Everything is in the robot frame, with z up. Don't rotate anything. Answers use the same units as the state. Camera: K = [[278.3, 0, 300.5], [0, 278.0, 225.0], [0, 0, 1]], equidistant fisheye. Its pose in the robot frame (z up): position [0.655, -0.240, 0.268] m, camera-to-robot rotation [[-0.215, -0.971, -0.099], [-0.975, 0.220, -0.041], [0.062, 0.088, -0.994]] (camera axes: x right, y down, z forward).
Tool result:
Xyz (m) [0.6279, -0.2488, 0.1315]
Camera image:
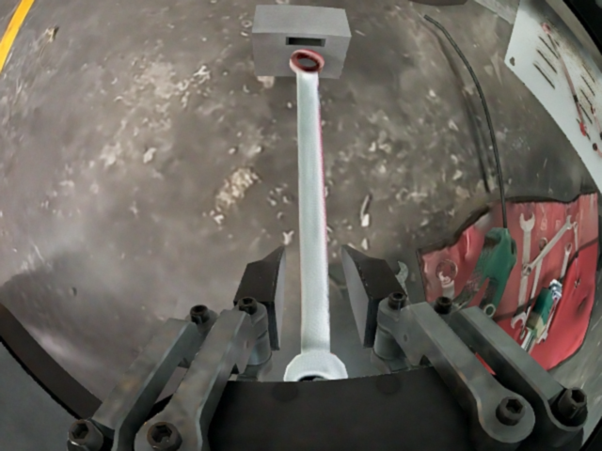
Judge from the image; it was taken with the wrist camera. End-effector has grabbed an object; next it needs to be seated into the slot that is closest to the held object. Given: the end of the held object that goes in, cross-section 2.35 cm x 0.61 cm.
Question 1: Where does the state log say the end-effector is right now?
[0.6279, -0.2488, 0.1315]
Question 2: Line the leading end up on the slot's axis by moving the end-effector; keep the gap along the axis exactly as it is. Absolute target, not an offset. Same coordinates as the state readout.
[0.6299, -0.2485, 0.1369]
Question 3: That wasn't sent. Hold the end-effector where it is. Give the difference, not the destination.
[0.0000, 0.0000, 0.0000]
